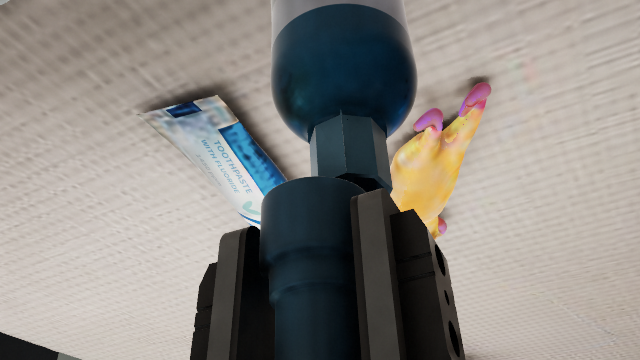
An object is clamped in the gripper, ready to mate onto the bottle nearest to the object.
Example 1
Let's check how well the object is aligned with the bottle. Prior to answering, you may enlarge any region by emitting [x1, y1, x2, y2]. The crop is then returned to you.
[220, 70, 510, 360]
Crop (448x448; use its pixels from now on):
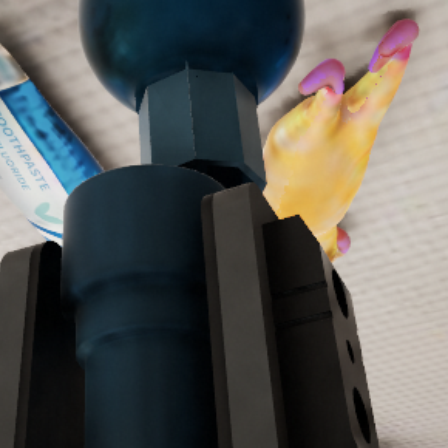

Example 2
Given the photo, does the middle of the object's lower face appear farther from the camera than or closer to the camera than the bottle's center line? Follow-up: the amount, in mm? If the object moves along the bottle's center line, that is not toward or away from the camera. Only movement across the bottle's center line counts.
3.3 mm closer

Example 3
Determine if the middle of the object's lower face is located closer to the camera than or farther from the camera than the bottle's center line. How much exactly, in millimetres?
3.3 mm closer

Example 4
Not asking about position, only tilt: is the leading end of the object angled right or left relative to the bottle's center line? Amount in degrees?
1° left

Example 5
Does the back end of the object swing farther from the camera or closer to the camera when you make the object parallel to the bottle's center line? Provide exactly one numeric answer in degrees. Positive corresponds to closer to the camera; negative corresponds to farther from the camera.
0
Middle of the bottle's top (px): (204, 193)
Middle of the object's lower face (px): (148, 206)
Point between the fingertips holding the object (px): (153, 289)
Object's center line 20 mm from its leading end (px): (156, 332)
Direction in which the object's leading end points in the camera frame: [-0.06, -0.83, 0.56]
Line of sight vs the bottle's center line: 58°
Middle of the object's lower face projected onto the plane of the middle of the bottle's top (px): (147, 184)
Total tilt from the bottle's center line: 1°
